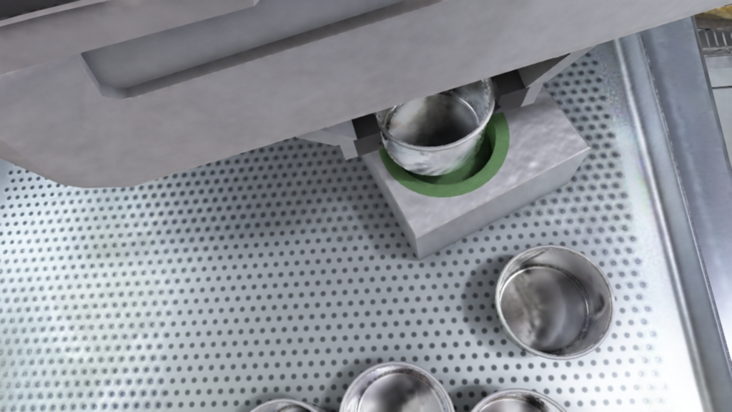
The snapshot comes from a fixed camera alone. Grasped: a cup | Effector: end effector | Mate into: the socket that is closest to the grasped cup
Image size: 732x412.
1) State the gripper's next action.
Swing the cup's rear end 4° to the near side, pivoting on its leading end. Move the cup 4 mm right and 1 mm to the far side. Then guide it straight in.
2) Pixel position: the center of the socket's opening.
(442, 136)
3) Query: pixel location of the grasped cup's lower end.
(432, 132)
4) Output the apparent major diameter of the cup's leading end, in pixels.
101 px
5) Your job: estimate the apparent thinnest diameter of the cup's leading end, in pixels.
86 px
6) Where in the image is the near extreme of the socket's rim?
(442, 184)
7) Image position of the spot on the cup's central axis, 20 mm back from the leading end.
(431, 102)
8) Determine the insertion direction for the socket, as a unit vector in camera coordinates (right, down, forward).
[0.14, 0.33, 0.93]
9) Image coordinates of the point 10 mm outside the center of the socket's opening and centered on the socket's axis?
(442, 124)
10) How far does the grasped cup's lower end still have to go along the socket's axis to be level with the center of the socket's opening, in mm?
6 mm
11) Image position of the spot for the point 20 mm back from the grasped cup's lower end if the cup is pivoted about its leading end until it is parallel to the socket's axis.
(432, 105)
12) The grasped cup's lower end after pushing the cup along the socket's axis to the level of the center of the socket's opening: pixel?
(432, 139)
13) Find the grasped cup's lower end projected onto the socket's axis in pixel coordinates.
(442, 129)
